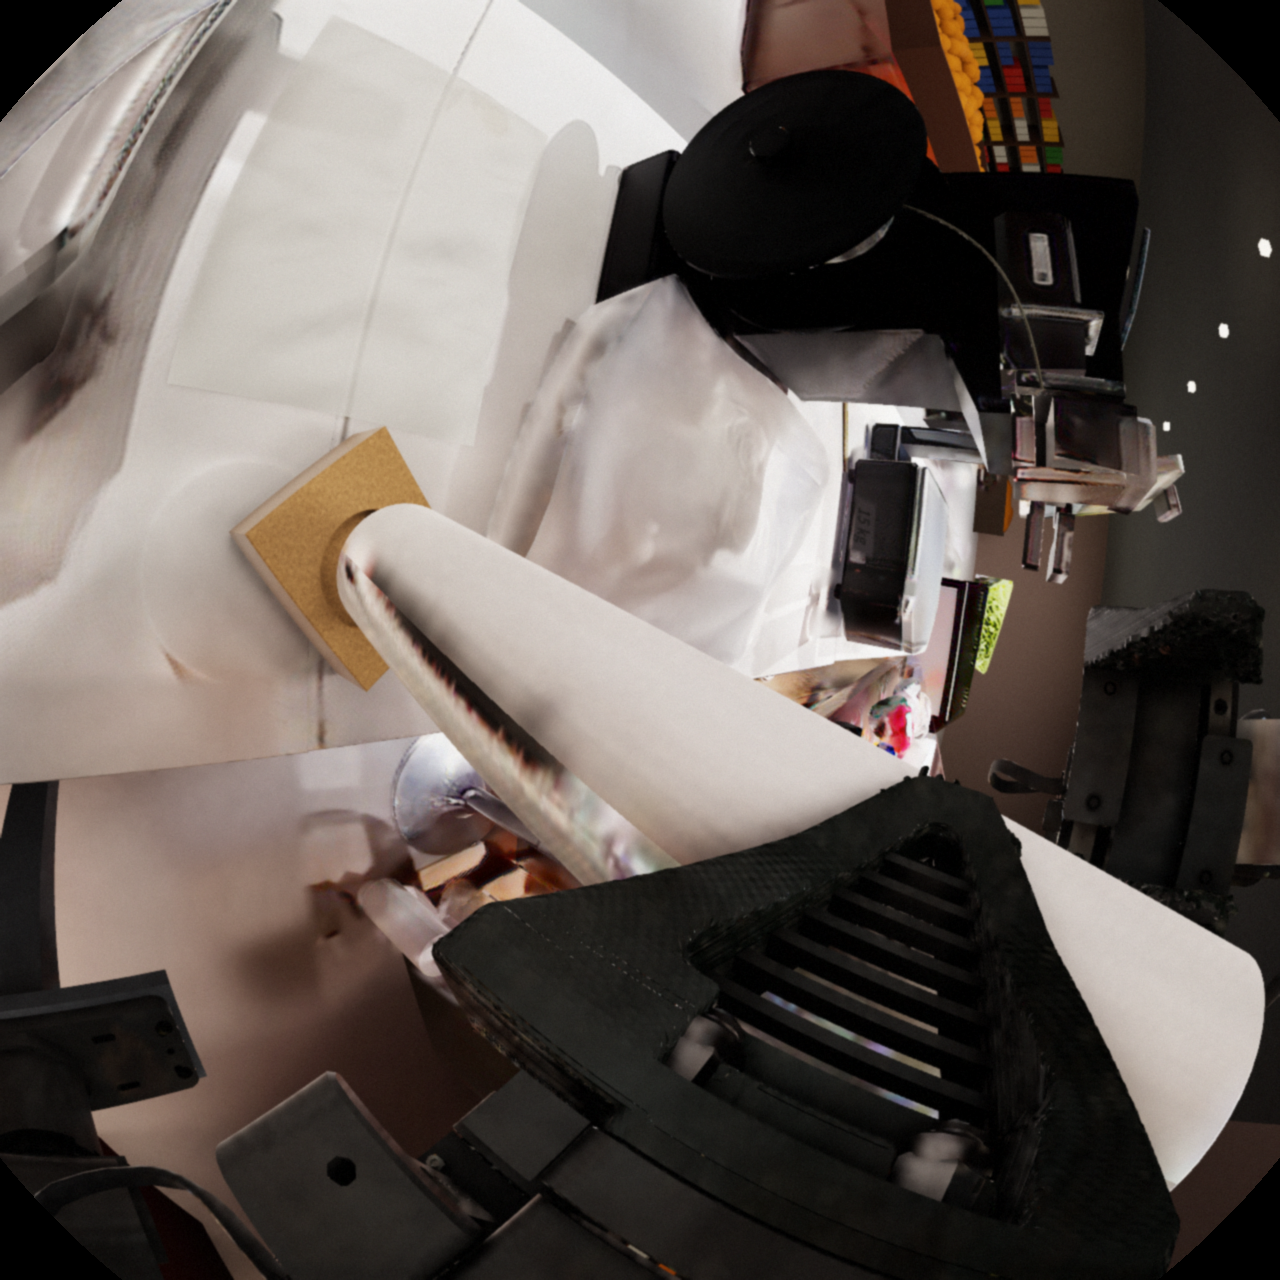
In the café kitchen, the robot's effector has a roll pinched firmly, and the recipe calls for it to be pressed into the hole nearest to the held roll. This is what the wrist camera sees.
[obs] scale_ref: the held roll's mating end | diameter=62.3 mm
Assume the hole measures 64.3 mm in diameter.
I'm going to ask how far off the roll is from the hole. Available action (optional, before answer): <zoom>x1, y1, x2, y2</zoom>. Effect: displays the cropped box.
<zoom>190, 260, 910, 980</zoom>
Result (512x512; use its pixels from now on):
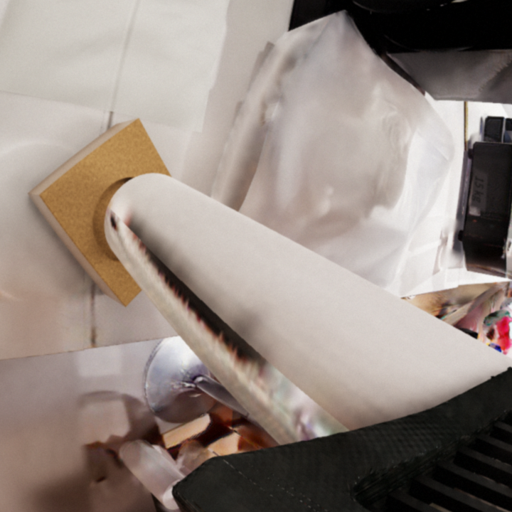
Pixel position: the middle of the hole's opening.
(132, 221)
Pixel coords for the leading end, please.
(149, 220)
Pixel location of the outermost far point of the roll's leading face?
(188, 229)
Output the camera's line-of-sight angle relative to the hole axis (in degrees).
26 degrees
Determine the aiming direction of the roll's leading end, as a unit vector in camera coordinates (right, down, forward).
[-0.67, -0.38, 0.64]
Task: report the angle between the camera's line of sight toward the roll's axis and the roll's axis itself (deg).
26 degrees
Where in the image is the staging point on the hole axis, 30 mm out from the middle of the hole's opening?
(151, 225)
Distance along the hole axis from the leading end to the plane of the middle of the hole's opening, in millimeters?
37.6 mm
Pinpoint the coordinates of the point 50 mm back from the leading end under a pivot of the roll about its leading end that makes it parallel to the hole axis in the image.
(191, 228)
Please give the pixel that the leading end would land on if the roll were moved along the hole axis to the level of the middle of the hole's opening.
(125, 215)
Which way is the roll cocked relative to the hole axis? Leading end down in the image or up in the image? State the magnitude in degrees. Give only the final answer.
up, 12 degrees
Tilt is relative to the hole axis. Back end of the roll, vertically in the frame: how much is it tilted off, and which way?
12°, down
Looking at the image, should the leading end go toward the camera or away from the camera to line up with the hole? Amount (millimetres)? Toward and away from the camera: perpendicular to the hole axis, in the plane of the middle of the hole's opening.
away, 6.9 mm
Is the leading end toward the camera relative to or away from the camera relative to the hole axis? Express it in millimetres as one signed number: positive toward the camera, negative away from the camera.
6.9
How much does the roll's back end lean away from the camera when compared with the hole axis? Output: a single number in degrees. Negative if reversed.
-5
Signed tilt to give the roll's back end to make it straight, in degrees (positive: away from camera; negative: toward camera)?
+5°
